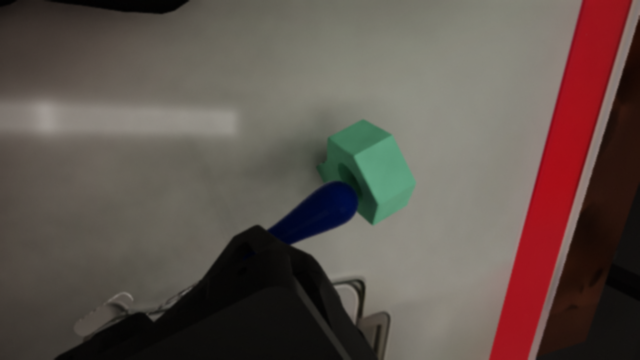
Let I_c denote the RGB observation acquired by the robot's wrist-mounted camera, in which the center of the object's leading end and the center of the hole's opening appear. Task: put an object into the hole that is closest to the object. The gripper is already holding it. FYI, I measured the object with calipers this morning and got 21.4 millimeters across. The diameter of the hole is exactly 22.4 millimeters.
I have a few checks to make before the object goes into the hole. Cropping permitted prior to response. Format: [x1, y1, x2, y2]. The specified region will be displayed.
[210, 110, 420, 320]
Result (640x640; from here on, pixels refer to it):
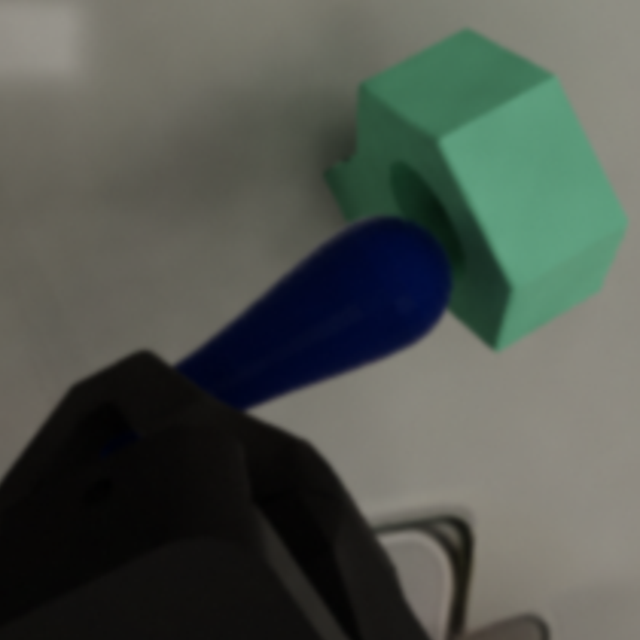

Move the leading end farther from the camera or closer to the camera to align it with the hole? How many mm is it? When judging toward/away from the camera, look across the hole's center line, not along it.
farther, 11.0 mm

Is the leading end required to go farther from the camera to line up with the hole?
yes

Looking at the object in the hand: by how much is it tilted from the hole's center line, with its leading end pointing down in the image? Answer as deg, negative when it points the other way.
-1.2

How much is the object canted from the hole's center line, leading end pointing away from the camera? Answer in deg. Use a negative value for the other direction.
-12.8

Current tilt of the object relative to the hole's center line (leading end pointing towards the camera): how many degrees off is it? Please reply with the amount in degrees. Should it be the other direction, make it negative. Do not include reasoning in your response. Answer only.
12.8
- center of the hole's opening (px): (426, 221)
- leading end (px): (442, 247)
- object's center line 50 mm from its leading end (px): (168, 411)
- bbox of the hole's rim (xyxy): [389, 160, 465, 280]
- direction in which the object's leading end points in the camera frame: [0.86, -0.51, 0.03]
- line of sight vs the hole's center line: 72.3 deg
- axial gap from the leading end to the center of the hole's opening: 3.3 mm
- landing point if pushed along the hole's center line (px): (460, 237)
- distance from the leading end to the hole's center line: 12.0 mm
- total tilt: 12.9 deg
